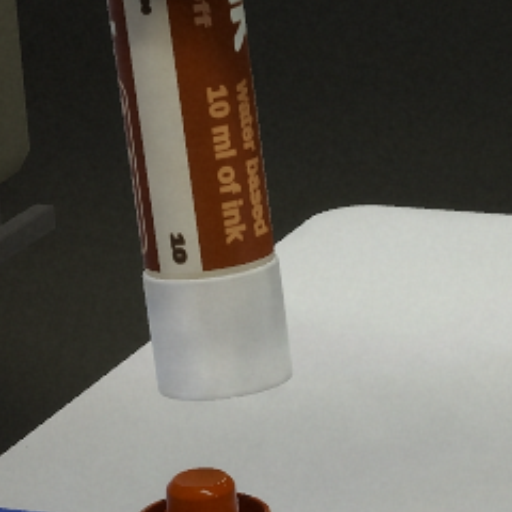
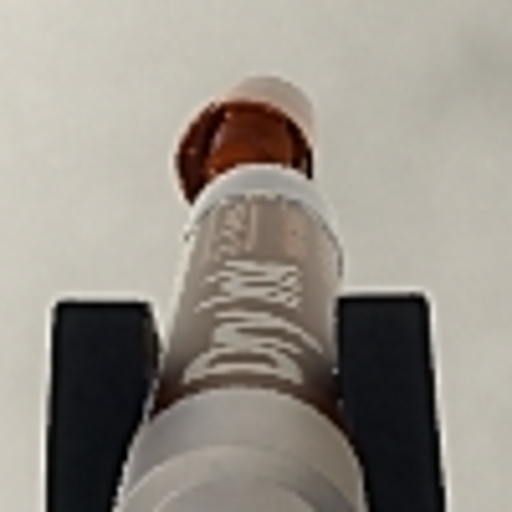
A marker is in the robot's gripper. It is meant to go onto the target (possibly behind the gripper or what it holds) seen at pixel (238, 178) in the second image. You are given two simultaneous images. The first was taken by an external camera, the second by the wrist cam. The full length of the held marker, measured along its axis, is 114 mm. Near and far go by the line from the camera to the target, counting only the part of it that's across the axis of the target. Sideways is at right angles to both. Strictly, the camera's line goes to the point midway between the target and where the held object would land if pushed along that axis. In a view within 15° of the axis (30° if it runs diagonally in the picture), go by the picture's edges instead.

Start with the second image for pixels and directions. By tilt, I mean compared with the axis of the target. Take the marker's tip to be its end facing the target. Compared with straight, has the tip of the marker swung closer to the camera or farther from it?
farther

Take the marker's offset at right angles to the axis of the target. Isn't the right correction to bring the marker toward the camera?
Yes

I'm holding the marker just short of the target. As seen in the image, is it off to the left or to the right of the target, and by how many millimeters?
To the right, 5.6 mm

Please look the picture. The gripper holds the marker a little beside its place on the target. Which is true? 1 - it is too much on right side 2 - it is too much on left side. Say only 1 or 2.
1

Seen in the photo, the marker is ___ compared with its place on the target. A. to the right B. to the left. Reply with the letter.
A

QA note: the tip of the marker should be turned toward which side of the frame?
Right

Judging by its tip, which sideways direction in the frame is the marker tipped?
Left

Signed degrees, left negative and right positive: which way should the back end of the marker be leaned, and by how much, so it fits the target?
-4°
